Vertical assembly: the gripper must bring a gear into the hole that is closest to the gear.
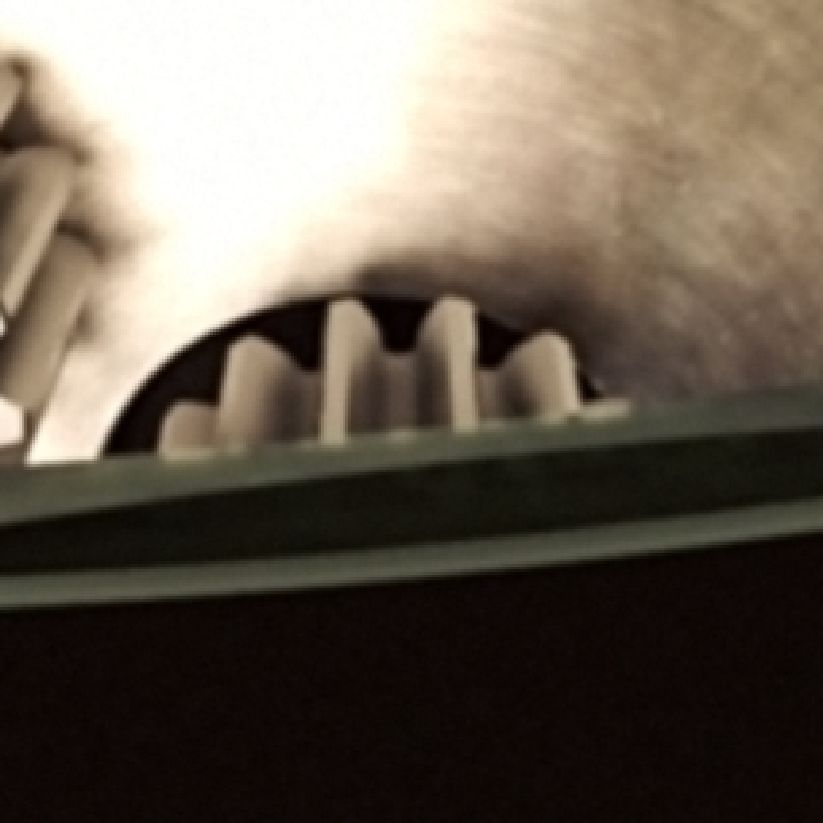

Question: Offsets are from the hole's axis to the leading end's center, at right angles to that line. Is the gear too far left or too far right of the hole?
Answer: right
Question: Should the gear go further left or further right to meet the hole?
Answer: left
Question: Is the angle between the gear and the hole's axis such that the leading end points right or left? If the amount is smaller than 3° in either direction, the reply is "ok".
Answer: ok
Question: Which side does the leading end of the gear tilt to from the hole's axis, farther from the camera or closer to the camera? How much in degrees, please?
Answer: farther, 0.1°
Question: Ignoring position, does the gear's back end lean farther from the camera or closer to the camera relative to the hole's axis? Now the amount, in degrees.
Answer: closer, 0.1°
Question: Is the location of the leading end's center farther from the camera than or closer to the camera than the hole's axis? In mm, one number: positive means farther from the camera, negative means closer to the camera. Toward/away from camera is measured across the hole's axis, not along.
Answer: -9
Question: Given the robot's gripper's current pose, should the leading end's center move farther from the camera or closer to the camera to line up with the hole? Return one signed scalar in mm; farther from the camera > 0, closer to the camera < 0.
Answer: 9
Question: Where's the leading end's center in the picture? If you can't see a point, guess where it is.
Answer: (401, 518)
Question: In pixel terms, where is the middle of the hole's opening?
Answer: (370, 544)
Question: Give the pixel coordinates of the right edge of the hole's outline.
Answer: (653, 552)
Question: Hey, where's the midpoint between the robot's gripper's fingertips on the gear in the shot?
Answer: (402, 612)
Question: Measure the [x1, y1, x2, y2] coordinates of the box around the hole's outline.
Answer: [91, 300, 654, 746]
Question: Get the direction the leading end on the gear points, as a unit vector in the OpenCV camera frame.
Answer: [0.03, -0.37, 0.93]
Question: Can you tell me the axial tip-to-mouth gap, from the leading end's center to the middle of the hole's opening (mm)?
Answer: 8 mm
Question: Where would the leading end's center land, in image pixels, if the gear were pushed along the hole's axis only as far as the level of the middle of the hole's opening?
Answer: (402, 465)
